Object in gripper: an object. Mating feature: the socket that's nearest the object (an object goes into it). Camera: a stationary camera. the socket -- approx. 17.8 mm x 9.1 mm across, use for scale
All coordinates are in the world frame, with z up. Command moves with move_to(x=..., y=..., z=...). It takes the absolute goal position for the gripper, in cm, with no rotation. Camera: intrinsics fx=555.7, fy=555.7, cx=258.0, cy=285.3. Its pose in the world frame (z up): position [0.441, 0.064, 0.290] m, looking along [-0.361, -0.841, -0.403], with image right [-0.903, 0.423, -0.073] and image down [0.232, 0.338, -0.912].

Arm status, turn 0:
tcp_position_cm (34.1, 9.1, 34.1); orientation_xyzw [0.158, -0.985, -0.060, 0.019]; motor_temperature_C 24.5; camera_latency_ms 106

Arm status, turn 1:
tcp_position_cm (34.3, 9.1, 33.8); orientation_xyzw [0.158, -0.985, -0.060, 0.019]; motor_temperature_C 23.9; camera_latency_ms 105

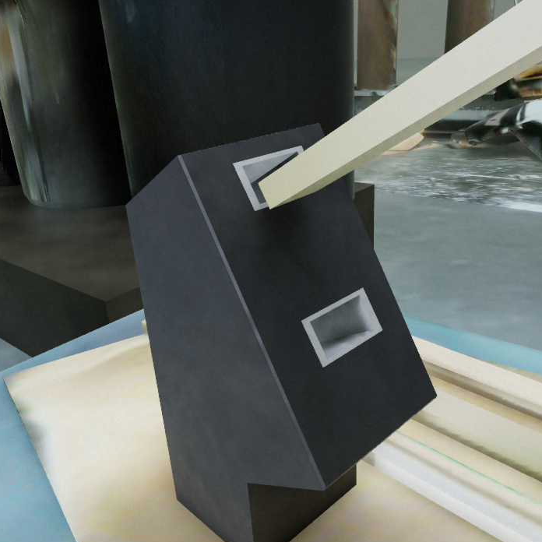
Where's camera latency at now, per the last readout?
105 ms
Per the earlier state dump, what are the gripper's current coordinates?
(34.3, 9.1, 33.8)
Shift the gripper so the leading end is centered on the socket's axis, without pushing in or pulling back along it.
move_to(x=34.1, y=8.8, z=34.1)
